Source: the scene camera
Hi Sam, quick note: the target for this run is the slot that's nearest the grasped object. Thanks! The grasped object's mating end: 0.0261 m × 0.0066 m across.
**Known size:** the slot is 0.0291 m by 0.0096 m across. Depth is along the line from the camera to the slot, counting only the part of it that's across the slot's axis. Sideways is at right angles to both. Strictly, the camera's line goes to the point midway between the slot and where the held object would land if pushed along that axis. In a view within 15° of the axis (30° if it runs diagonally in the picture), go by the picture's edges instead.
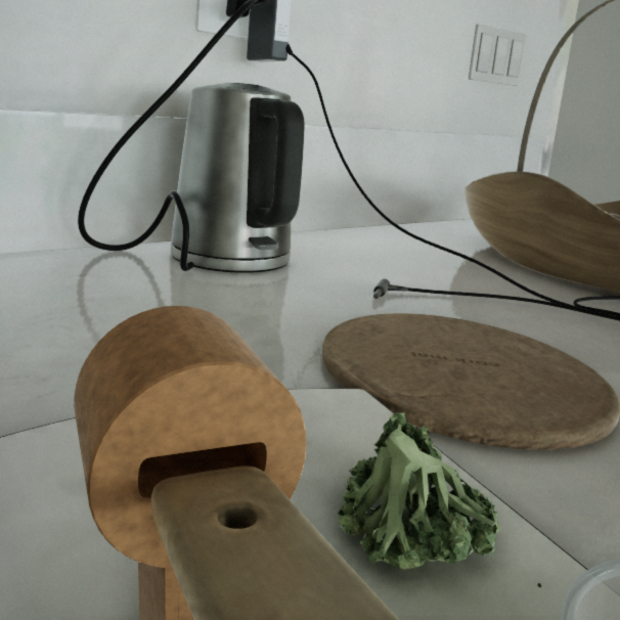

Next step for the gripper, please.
Tilt the grasped object's back end 5° to the left and 8° away from the viewer, pivoting on its leading end. Shift the grasped object 1.3 mm to the right and 2.4 mm toward the viewer. Then slide it straight in.
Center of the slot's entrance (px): x=204, y=469
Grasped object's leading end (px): x=204, y=482
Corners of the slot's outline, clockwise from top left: x=138, y=459, x=268, y=440, x=264, y=478, x=137, y=499
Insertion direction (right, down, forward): [-0.33, -0.21, 0.92]
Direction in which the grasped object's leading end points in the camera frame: [-0.35, -0.06, 0.93]
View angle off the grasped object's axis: 32°
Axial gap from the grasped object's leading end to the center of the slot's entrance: 0.7 mm
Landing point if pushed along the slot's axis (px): x=203, y=480
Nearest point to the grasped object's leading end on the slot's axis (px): x=205, y=471
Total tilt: 9°
